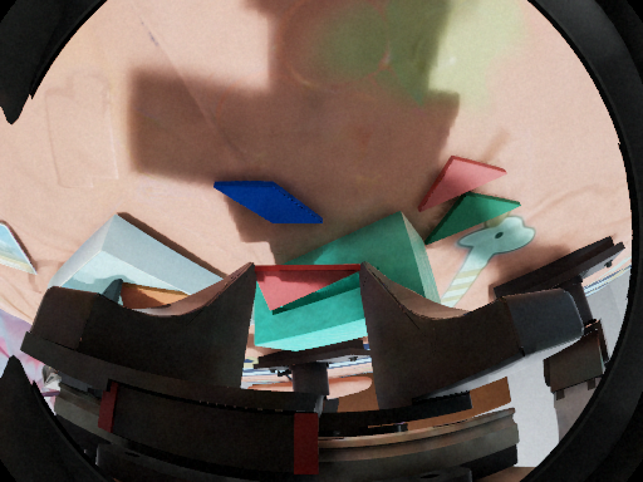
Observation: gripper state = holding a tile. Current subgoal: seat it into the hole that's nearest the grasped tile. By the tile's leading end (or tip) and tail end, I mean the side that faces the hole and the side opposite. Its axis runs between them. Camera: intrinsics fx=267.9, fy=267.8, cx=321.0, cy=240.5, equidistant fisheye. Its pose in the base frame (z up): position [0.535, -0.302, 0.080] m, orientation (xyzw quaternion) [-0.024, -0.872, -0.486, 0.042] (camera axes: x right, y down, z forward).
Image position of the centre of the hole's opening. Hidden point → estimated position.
(319, 294)

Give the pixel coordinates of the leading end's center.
(309, 291)

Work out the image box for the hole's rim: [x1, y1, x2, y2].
[271, 266, 381, 315]

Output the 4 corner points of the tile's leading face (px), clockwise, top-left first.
(271, 305), (360, 264), (360, 270), (271, 310)

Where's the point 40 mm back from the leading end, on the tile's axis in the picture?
(257, 269)

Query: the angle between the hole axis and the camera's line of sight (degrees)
39 deg

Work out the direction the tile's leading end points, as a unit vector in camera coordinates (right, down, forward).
[0.70, 0.41, 0.58]

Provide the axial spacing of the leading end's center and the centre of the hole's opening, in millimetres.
6.8 mm

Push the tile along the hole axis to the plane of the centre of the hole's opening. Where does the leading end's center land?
(315, 293)

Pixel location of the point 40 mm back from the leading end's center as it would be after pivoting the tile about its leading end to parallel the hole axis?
(263, 273)

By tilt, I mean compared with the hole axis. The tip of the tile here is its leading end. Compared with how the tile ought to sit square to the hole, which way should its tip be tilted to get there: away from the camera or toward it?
Away from the camera

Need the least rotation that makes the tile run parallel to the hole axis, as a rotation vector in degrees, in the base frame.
[-5, -4, -8]

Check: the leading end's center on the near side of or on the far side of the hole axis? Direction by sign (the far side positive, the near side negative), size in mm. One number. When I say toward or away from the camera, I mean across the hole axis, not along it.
+3.3

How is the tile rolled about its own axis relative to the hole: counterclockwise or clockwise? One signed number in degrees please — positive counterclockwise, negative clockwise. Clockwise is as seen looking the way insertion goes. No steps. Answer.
0

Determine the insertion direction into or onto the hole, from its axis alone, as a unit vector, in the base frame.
[-0.59, 0.81, 0.00]
